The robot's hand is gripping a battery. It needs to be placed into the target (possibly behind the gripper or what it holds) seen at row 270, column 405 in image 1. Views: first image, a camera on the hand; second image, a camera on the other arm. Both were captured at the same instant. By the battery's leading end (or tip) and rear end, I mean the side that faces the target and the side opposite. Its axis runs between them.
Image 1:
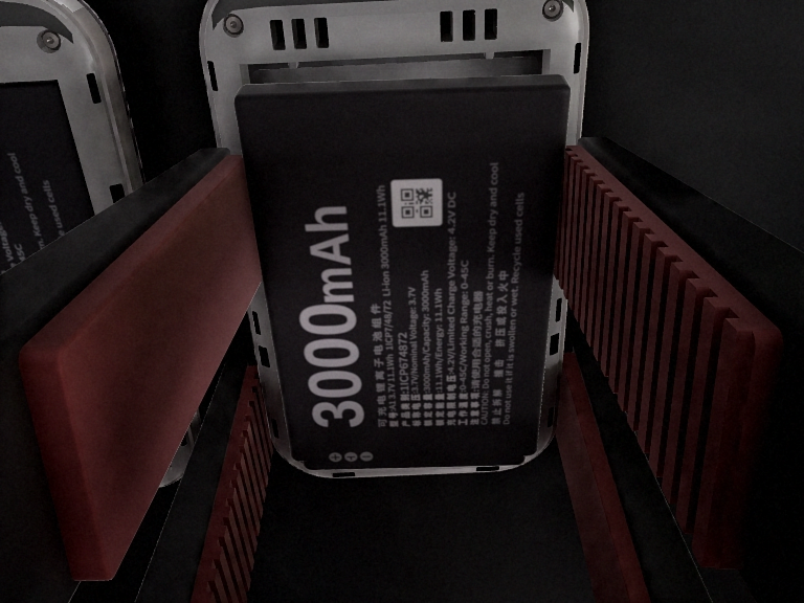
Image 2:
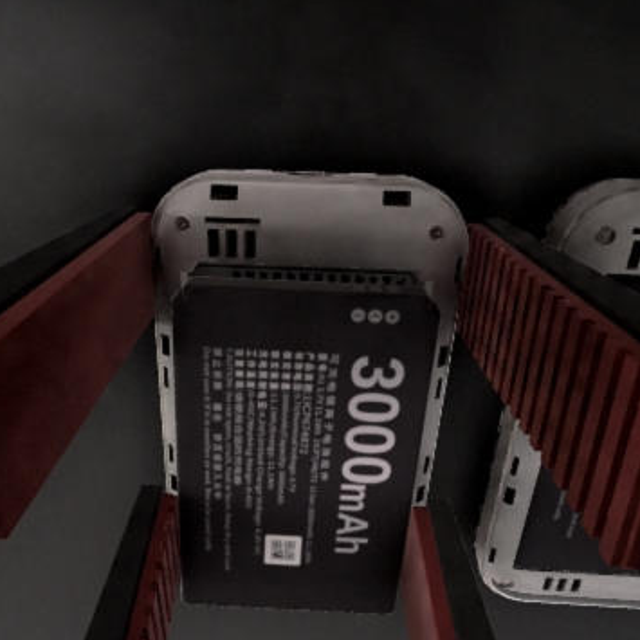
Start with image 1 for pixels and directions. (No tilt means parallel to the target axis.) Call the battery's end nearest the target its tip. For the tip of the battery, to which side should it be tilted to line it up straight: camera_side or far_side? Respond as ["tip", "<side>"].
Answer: ["tip", "far_side"]
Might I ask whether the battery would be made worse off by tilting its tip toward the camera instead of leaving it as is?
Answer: Yes
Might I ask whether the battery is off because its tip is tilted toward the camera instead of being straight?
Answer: Yes
